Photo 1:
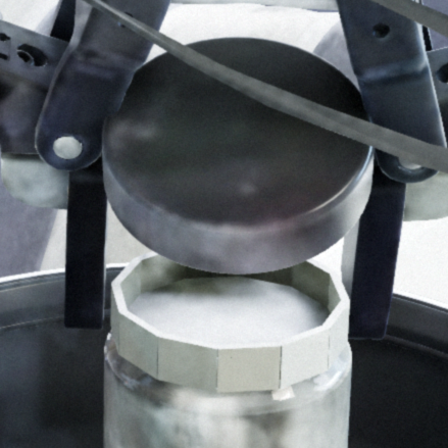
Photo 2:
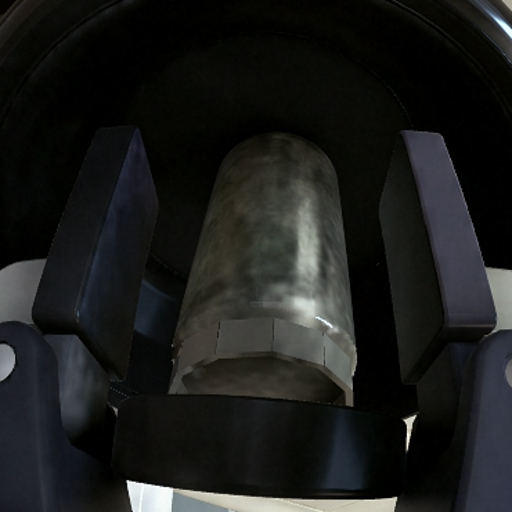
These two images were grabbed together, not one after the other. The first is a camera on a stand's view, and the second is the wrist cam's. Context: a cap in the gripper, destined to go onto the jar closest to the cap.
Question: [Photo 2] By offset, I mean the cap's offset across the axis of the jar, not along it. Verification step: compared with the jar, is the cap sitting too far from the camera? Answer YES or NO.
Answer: NO

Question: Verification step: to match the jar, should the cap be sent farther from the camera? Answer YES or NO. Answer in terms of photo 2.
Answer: YES

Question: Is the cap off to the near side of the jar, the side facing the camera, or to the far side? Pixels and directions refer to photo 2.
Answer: near

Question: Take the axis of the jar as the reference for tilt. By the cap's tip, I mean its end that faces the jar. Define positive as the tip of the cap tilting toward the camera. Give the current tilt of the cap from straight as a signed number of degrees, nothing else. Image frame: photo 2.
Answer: 22
